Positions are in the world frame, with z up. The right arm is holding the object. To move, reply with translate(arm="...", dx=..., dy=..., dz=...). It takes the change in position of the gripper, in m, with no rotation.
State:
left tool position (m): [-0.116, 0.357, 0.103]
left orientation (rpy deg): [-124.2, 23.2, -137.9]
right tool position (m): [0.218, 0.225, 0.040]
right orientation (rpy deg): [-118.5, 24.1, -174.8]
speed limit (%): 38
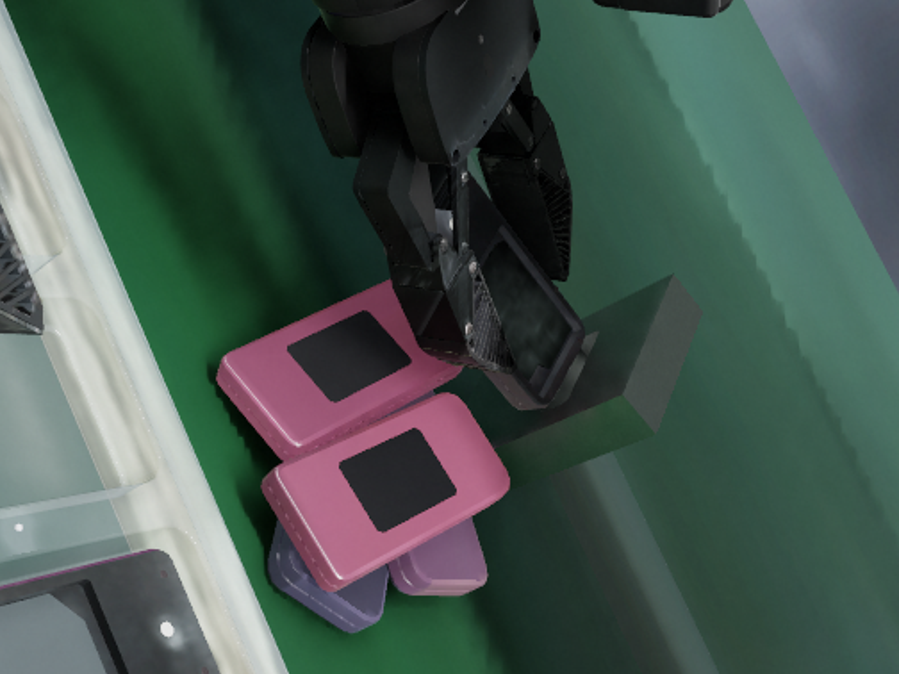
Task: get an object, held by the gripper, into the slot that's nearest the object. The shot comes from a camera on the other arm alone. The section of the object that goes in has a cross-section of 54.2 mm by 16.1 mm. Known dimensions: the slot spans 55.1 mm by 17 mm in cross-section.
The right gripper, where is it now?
[0.218, 0.225, 0.040]
